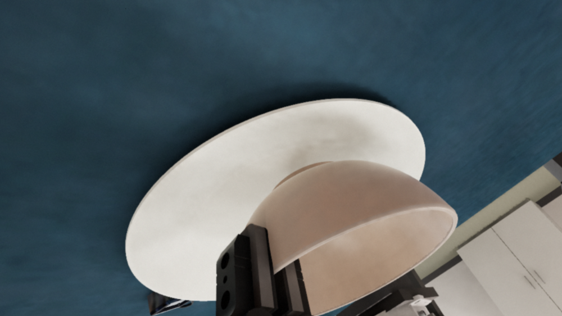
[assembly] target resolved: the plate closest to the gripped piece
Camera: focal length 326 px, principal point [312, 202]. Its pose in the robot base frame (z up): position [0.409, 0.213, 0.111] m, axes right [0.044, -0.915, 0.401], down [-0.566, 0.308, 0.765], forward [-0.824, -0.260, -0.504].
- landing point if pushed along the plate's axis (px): [308, 187]
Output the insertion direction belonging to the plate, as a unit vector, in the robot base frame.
[0.00, 0.00, -1.00]
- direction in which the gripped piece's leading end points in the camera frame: [-0.38, -0.79, 0.49]
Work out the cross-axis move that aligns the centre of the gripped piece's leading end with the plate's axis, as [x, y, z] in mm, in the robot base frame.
[-41.2, 9.2, 0.0]
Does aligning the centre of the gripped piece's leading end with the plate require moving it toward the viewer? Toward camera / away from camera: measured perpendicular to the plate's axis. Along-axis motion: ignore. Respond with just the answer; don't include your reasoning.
no
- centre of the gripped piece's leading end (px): [310, 192]
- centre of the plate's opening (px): [294, 227]
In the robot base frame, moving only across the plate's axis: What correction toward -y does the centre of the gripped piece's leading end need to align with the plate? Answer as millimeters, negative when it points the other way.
-9.2
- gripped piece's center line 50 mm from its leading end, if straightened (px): [348, 264]
